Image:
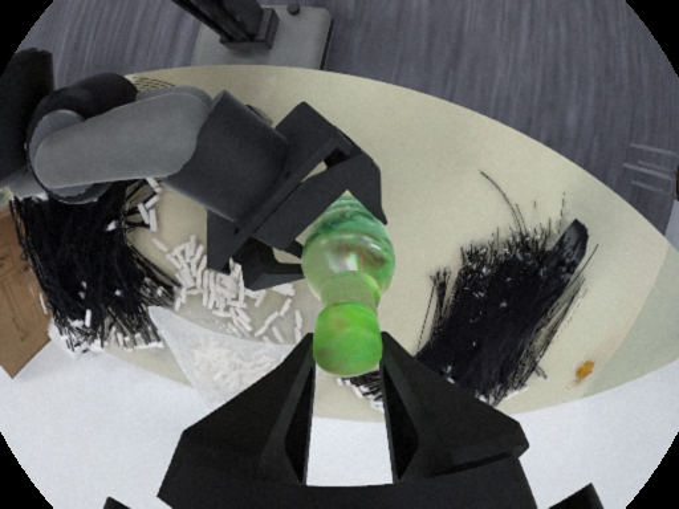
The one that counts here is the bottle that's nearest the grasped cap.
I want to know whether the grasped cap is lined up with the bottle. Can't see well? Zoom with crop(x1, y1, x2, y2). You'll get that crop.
crop(270, 260, 410, 400)
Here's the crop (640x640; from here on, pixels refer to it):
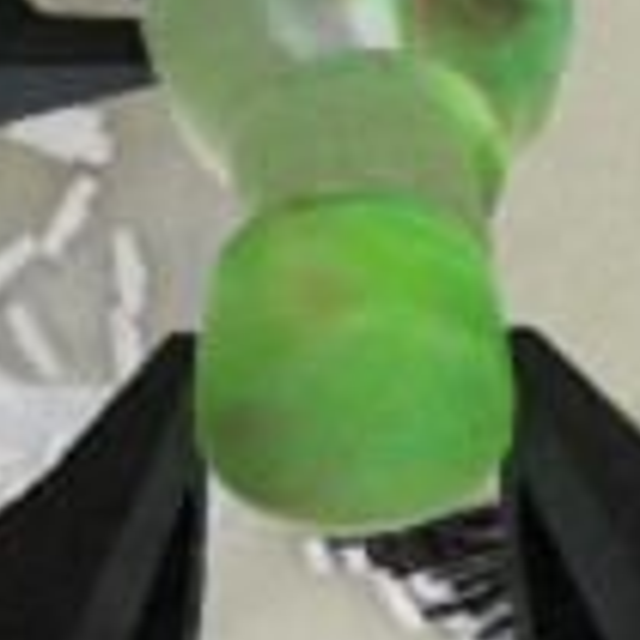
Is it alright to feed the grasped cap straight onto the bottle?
Not yet. Move the grasped cap 3 mm to the right and 4 mm toward the viewer. Then slide it straight on.
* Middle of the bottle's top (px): (373, 264)
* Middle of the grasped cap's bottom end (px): (349, 304)
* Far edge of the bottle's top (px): (375, 353)
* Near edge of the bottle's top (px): (372, 164)
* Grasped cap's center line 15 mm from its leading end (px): (353, 406)
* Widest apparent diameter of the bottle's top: 239 px
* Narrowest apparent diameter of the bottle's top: 186 px
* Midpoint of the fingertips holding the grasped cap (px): (352, 378)
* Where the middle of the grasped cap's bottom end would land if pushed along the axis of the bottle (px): (349, 293)
